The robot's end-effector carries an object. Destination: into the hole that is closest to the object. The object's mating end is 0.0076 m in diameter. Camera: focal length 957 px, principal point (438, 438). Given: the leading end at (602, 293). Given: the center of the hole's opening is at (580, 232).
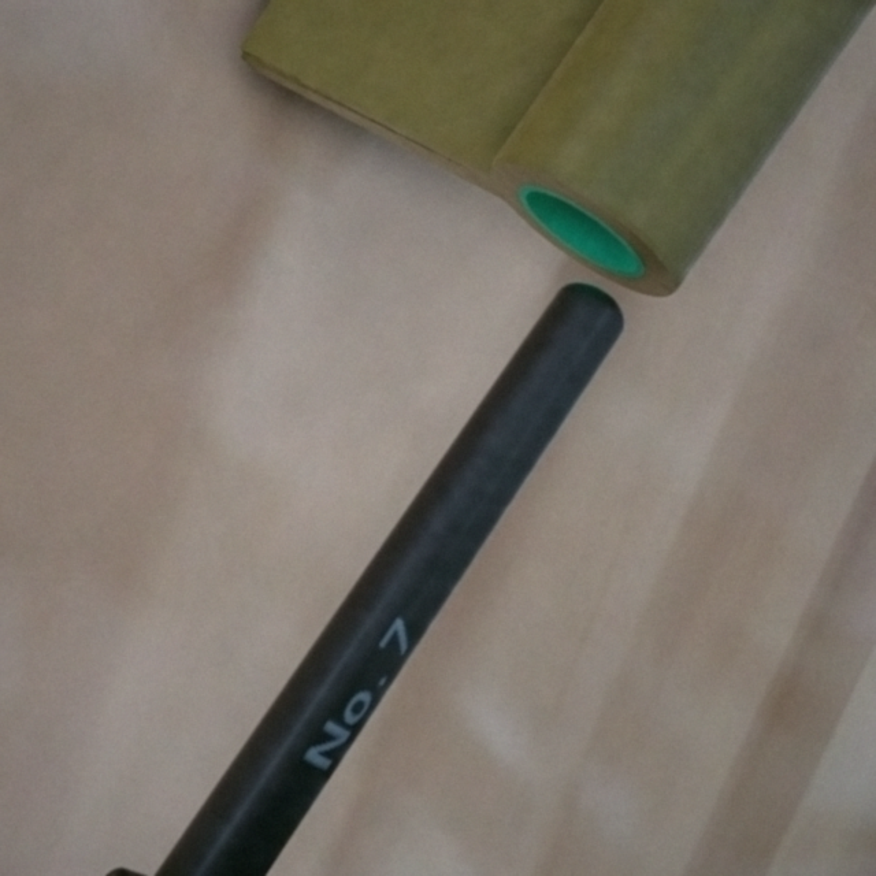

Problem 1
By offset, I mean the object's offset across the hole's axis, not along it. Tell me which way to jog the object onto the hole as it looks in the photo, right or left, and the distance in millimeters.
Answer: Left, 4.8 millimeters
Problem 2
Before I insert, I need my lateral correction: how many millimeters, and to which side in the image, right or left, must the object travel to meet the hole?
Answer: 4.8 mm, left
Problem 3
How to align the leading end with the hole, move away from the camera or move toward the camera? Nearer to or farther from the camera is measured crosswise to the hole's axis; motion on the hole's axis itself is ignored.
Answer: toward
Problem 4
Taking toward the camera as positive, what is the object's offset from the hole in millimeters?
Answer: -1.3 mm
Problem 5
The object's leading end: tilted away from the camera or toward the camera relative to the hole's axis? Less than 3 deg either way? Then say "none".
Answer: away
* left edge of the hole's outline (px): (525, 195)
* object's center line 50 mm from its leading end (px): (286, 762)
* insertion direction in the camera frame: [0.57, -0.82, 0.00]
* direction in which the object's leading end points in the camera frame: [0.56, -0.82, 0.14]
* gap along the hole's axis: 3.2 mm
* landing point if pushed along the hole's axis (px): (621, 265)
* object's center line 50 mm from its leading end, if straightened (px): (293, 739)
